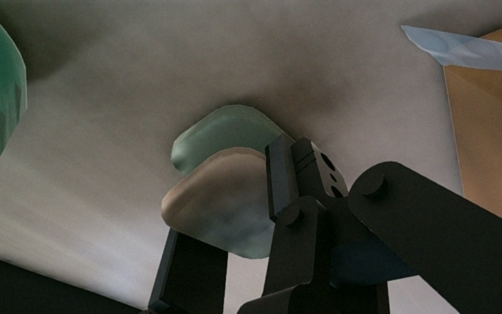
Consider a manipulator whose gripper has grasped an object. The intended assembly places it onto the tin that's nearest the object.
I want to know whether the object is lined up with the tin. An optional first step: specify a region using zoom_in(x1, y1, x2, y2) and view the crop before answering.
zoom_in(90, 40, 360, 310)
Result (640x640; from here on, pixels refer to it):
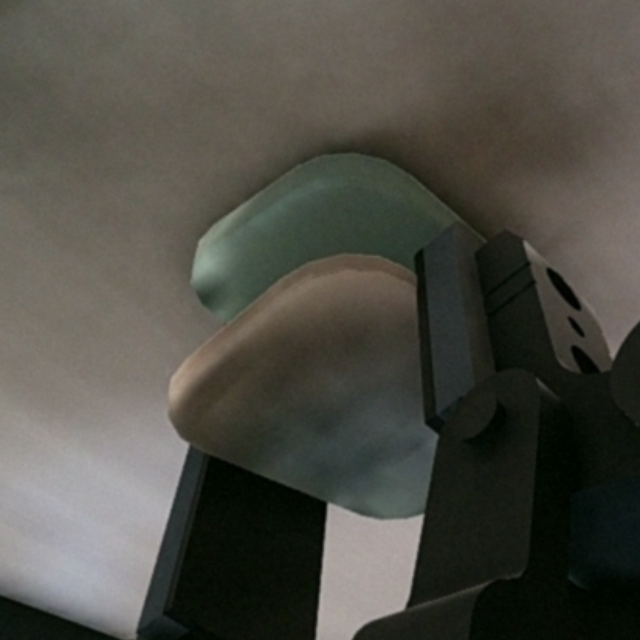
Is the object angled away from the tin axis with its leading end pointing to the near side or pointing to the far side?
far side
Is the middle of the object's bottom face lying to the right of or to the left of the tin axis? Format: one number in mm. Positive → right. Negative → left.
0
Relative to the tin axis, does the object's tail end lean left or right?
right
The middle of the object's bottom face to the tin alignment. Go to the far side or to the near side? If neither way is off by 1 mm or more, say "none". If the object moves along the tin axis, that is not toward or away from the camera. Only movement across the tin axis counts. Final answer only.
none
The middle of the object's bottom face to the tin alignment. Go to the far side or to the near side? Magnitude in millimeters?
near side, 1 mm
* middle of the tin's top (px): [380, 320]
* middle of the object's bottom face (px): [374, 394]
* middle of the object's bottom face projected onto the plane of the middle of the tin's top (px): [380, 323]
